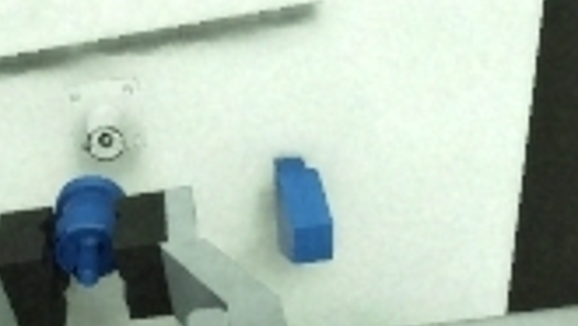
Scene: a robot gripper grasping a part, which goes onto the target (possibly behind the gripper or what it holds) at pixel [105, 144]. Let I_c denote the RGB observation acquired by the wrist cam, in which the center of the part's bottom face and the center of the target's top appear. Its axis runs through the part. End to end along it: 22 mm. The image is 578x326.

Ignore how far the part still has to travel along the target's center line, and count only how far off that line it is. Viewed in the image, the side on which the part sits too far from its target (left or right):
Left
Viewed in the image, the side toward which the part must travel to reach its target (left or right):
Right
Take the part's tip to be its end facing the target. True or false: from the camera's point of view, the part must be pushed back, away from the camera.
False
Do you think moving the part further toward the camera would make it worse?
No
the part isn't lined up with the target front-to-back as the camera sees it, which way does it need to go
forward, toward the camera
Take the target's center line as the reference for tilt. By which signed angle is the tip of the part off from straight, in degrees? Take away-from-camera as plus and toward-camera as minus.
-8°
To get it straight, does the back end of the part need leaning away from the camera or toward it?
Toward the camera
